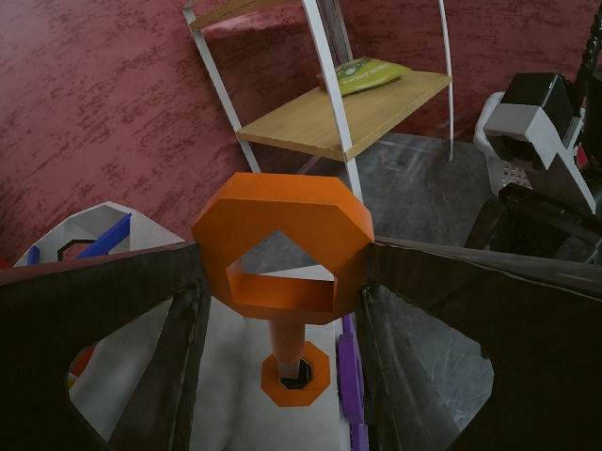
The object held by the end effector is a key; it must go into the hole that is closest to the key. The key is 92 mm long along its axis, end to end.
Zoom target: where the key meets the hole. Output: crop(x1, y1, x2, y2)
crop(240, 340, 340, 440)
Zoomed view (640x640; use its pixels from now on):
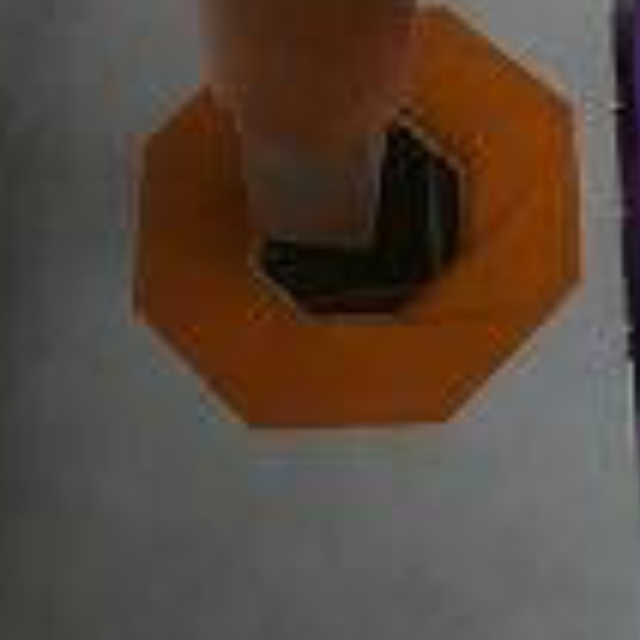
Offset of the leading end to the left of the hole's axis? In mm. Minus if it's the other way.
1.6
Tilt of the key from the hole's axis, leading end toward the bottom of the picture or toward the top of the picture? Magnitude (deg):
down, 4.5°
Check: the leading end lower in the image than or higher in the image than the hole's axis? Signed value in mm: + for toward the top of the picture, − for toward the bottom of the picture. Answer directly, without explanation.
-0.3
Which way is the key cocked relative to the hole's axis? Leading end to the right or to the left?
left
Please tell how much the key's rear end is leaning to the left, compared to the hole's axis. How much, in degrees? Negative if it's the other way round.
-15.1
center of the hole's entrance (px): (352,213)
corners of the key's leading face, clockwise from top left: (278,160), (375,171), (363,257), (264,246)
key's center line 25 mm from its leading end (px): (310,37)
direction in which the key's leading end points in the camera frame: [-0.01, 0.80, 0.60]
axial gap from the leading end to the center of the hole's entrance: 2.4 mm
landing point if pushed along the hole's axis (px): (330,219)
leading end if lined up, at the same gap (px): (342,202)
